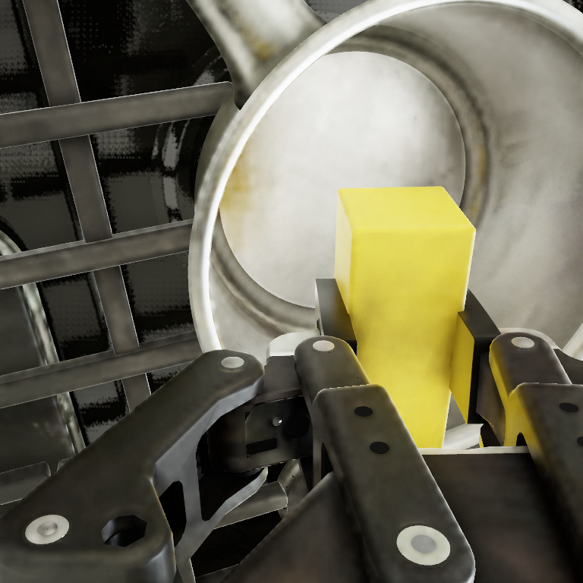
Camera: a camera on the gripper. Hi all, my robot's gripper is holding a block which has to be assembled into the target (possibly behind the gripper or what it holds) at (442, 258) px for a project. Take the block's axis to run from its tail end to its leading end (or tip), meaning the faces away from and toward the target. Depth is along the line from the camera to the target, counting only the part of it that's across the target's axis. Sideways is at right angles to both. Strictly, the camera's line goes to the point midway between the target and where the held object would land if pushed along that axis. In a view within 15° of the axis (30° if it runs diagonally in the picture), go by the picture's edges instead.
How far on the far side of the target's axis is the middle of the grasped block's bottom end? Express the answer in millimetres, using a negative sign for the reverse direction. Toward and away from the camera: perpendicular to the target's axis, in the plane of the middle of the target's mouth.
-12
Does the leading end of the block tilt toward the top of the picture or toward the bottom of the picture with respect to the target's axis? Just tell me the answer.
up
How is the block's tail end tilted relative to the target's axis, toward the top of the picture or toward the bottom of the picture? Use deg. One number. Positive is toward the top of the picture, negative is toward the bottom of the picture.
-11.4
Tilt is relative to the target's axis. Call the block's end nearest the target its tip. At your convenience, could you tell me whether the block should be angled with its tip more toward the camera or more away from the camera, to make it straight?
Toward
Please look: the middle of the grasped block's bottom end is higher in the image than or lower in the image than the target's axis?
lower
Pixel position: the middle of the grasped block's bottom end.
(380, 316)
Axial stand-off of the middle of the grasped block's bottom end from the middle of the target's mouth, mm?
13 mm
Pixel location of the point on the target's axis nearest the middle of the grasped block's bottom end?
(464, 275)
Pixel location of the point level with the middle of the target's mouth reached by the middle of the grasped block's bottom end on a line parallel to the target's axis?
(362, 296)
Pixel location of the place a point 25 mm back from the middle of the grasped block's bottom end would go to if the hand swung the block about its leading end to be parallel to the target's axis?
(421, 362)
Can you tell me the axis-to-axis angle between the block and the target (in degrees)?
13.8 deg
